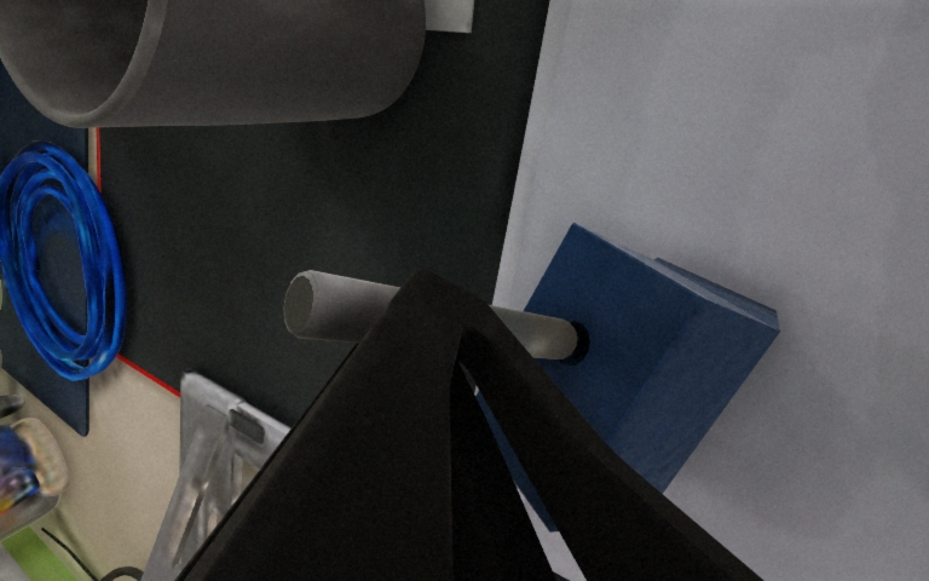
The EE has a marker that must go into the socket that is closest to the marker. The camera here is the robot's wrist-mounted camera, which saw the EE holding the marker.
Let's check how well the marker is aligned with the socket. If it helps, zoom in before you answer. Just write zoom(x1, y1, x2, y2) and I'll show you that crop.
zoom(490, 260, 620, 390)
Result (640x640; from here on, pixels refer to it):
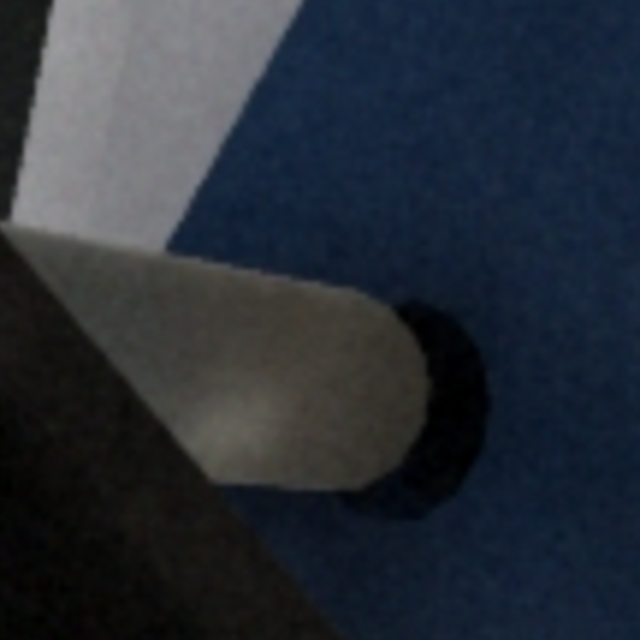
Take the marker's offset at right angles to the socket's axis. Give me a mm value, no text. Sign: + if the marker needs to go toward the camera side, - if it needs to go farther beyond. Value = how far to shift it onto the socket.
2.3
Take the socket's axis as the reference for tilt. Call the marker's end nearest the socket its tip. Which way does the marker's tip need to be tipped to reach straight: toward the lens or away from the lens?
Toward the lens, by 9°.
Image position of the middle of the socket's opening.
(397, 411)
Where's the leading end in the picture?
(349, 391)
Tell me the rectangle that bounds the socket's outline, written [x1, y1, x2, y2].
[313, 301, 488, 522]
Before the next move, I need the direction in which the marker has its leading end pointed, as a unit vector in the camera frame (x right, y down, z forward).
[0.67, 0.14, 0.73]
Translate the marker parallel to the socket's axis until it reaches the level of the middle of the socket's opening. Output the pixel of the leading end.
(360, 394)
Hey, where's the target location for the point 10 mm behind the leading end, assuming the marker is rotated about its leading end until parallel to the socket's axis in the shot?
(200, 355)
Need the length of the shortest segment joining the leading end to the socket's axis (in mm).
2.4
